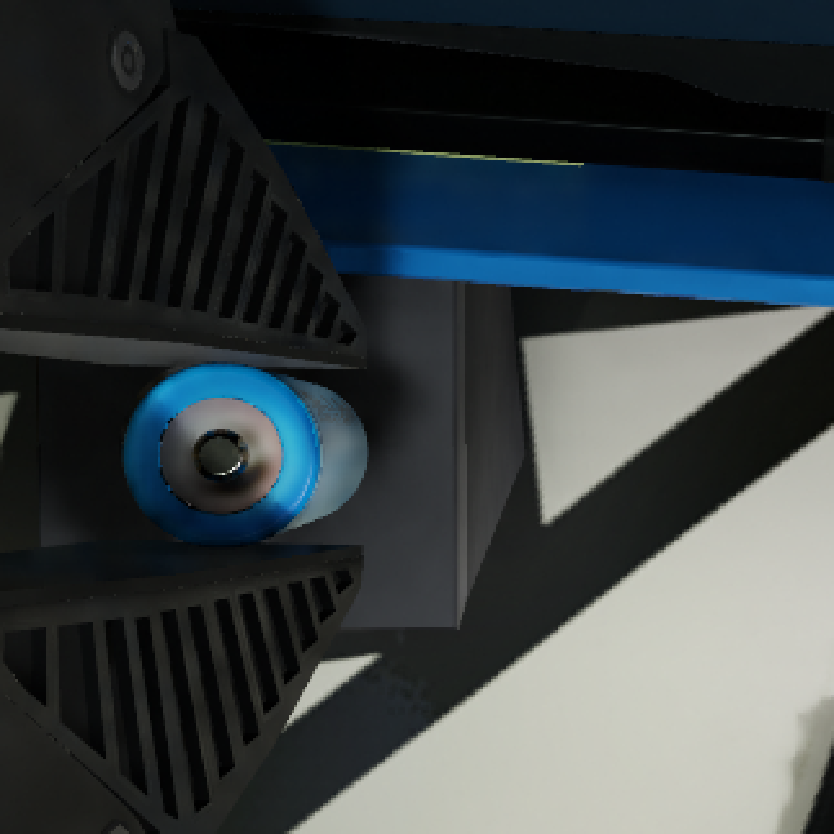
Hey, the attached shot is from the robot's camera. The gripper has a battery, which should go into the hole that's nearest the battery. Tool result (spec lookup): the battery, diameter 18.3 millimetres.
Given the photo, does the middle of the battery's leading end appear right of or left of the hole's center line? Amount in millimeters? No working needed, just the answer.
Right, 12.0 mm
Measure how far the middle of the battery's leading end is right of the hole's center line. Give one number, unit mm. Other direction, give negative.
+12.0
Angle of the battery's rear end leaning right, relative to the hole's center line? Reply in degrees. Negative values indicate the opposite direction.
+1
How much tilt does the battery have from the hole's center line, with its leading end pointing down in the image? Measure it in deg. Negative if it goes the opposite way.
+4
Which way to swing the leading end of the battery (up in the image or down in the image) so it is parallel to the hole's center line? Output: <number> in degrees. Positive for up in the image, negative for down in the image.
+4
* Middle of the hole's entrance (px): [213, 447]
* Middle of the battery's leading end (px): [294, 451]
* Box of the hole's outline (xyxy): [119, 359, 305, 534]
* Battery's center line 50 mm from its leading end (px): [243, 454]
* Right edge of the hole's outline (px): [305, 446]
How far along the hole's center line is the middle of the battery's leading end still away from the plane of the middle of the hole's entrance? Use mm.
Can't tell exactly when looking along the axis: roughly 7 to 37 mm. A side view would help.
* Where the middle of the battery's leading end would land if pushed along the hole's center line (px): [306, 444]
